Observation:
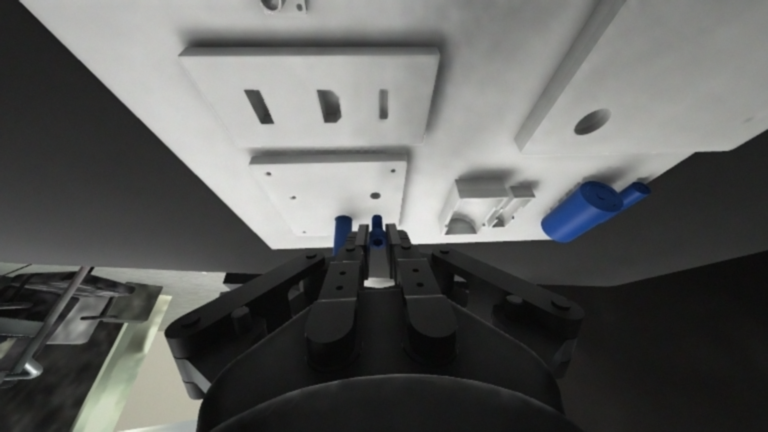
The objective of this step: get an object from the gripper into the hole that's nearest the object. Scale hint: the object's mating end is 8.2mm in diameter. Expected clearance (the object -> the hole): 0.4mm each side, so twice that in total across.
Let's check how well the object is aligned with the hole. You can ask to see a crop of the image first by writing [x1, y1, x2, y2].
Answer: [330, 170, 430, 270]
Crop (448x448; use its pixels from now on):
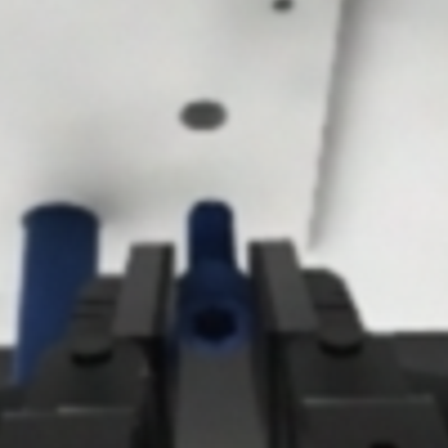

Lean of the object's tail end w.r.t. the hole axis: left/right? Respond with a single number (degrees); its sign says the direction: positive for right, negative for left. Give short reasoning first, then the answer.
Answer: Leading end at (210, 216)
20 mm back along its center line: (212, 289)
If it were straight, that would be at (213, 319)
The difference has a component of 0.0 px right
At about 6.11 px/mm, that's 0.0 / 6.11 = 0.0 mm
Its tail end leans asin(0.0 / 20) = 0° that way
So: 0

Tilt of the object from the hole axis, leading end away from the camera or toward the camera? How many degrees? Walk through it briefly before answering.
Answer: If it were straight, the object would be seen about 59° from end-on
It's seen about 36° from end-on
Its tail end leans 59 - 36 = 23° toward the camera, so its leading end points away from the camera
So: 23° away

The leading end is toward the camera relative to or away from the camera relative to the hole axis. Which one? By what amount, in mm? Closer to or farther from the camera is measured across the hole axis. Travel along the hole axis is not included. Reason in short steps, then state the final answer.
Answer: Leading end at (210, 216), hole at (204, 116)
Gap along the axis ≈ 22.3 mm
Pushed straight in, it lands at (206, 115)
Its miss has a component of 0.4 px toward the camera
Scale that way ≈ 3.2 px/mm
Offset = 0.4 / 3.2 = 0.1 mm
So: 0.1 mm toward

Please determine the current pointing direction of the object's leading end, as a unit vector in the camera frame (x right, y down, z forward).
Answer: [-0.05, -0.58, 0.81]
